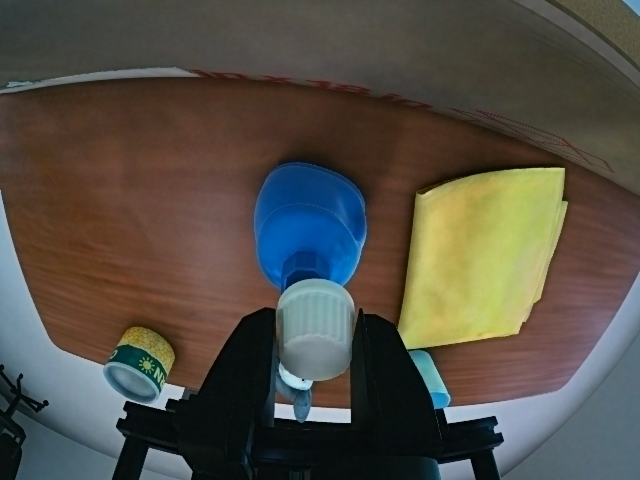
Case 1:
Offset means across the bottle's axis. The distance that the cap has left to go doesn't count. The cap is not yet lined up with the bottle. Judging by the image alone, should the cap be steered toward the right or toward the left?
Toward the left

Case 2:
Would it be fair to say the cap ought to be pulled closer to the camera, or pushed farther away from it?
pushed

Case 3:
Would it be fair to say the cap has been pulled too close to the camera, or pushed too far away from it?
pulled
